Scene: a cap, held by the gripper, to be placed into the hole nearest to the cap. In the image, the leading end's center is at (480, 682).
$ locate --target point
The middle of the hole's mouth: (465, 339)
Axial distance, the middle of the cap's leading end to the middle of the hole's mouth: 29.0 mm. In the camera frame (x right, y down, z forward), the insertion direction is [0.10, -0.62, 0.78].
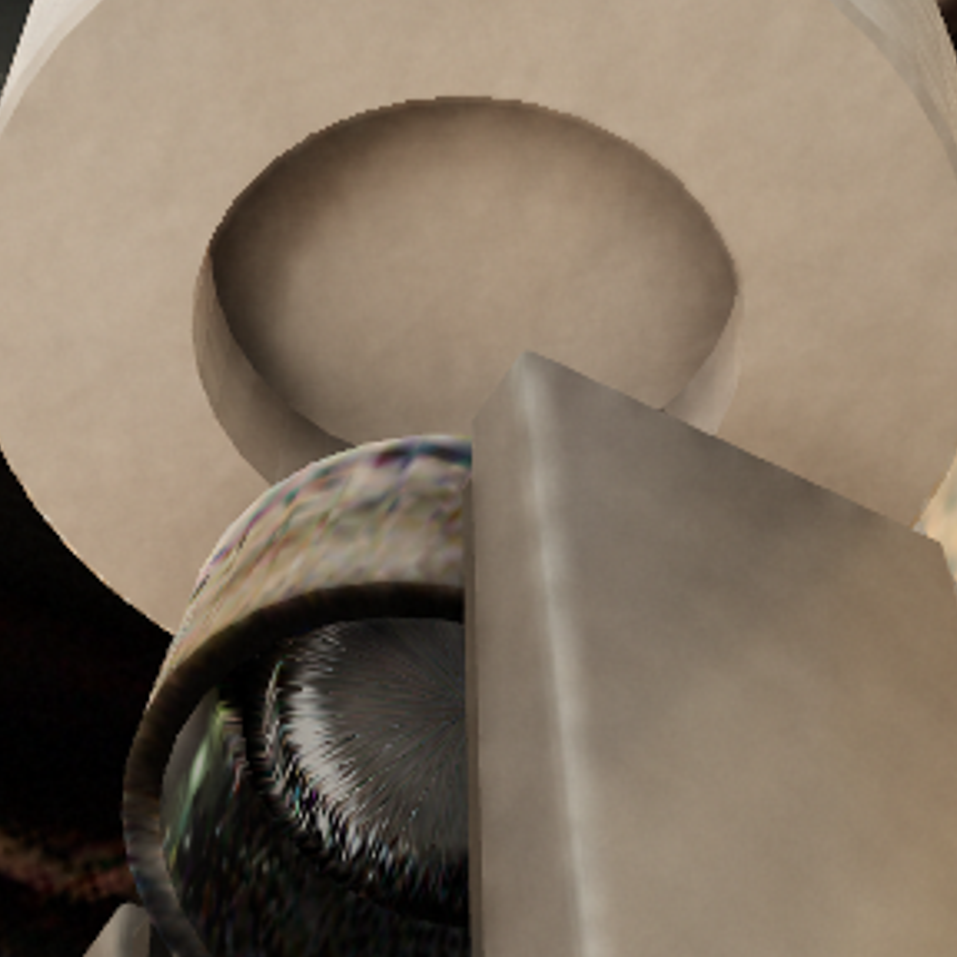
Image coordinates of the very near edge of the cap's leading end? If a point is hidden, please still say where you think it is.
(506, 423)
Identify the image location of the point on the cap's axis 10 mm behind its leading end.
(446, 808)
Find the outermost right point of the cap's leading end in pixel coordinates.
(786, 730)
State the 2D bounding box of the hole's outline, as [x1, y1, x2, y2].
[191, 95, 744, 557]
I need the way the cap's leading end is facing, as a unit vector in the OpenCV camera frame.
[0.22, -0.56, 0.80]
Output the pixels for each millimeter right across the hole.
18.0
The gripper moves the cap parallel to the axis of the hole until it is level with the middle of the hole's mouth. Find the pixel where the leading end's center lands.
(506, 348)
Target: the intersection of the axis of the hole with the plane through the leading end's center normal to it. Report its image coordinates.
(434, 672)
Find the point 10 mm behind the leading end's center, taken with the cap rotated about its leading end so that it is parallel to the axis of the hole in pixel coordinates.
(470, 821)
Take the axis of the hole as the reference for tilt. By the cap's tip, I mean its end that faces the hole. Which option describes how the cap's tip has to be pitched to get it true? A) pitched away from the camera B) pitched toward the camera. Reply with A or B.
B
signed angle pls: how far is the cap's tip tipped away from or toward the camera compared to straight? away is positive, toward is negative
+4°
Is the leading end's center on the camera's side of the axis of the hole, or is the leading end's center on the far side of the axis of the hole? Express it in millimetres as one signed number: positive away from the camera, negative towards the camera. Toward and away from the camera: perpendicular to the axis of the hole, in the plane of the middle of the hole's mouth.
+0.4
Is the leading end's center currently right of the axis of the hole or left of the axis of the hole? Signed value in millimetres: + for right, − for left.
+2.3
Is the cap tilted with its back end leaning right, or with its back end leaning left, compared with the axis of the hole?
left
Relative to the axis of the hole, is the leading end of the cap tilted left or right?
right
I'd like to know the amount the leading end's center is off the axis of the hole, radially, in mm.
2.3
